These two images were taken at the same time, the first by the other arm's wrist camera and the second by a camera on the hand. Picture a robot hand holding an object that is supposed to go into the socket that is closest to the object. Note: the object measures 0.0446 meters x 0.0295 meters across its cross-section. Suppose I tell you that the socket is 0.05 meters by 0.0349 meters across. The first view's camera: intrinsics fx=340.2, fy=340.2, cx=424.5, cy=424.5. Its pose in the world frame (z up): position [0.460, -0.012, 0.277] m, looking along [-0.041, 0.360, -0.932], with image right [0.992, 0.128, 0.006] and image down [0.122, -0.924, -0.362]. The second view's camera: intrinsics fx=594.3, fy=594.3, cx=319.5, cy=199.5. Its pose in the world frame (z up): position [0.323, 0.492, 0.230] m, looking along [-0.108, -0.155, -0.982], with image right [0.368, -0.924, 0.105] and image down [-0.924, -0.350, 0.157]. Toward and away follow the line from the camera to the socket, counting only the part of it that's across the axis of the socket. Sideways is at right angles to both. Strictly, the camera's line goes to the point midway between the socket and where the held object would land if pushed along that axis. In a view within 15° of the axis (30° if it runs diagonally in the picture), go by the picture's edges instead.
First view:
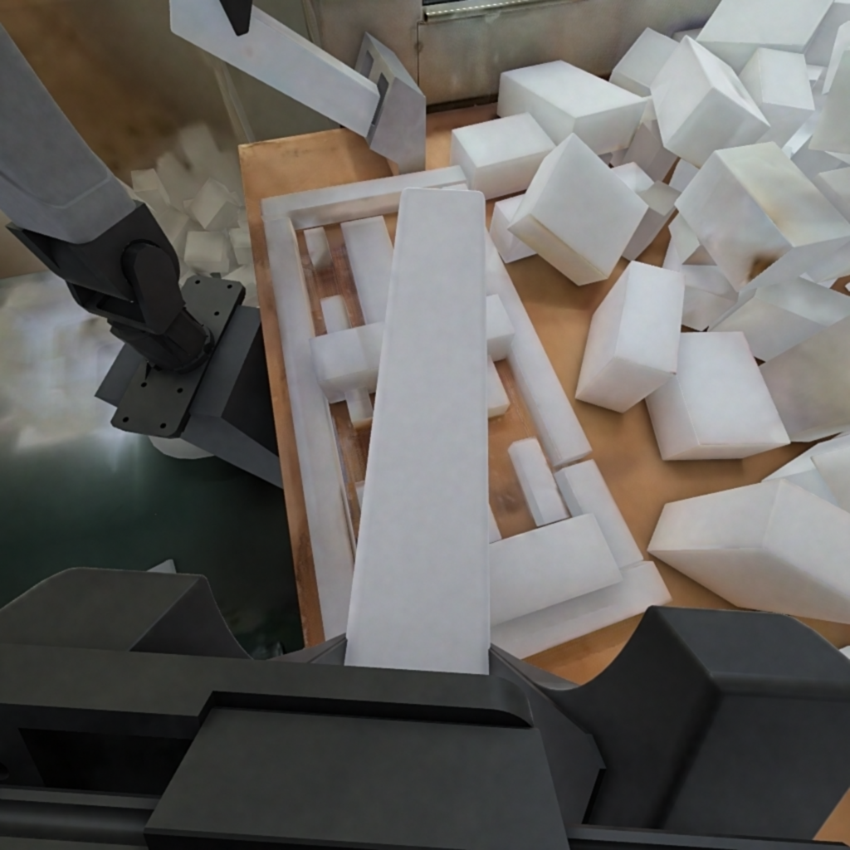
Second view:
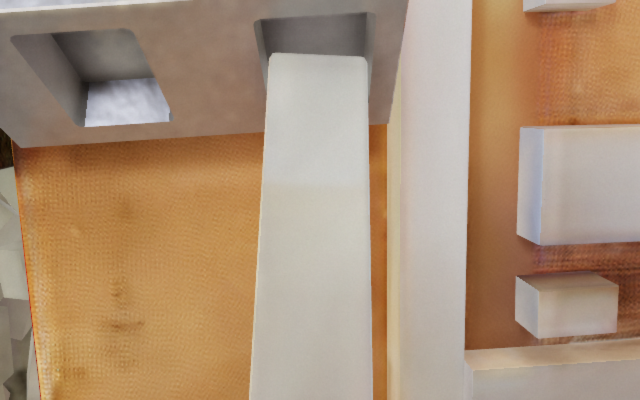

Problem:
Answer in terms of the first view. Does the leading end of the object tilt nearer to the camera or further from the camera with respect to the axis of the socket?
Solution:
Nearer

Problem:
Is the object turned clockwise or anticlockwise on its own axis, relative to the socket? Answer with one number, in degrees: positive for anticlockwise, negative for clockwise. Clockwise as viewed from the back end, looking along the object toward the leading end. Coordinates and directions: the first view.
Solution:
-5

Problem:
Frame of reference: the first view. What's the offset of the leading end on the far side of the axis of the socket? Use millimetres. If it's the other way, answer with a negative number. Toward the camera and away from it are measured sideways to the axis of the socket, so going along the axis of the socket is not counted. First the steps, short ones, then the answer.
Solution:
The first view: leading end at [371, 112], socket at [376, 103]
The second view: leading end at [315, 92], socket at [317, 69]
Let g be the gap along the axis, d the offset away from the first view's camera, and s the offset downward in the first view
s ≈ 9.9 mm
In the first view it looks 2.7 mm out along the axis: 0.94 g + 0.34 d = 2.7
In the second view it looks -1.2 mm across the axis (right is positive): -0.98 d + 0.19 s = -1.2
Solving: g = 1.7 mm, d = 3.1 mm
Answer: +3.1
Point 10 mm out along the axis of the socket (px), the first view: [368, 98]
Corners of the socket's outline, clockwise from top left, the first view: [381, 71], [389, 83], [371, 134], [365, 120]
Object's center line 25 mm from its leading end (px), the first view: [351, 100]
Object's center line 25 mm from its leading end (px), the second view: [313, 160]
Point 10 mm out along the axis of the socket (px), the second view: [319, 96]
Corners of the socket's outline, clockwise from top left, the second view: [252, 19], [377, 11], [368, 108], [270, 114]
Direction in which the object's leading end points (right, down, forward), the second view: [0.02, -0.93, 0.38]
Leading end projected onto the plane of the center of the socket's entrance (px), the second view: [315, 88]
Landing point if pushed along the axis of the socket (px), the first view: [372, 113]
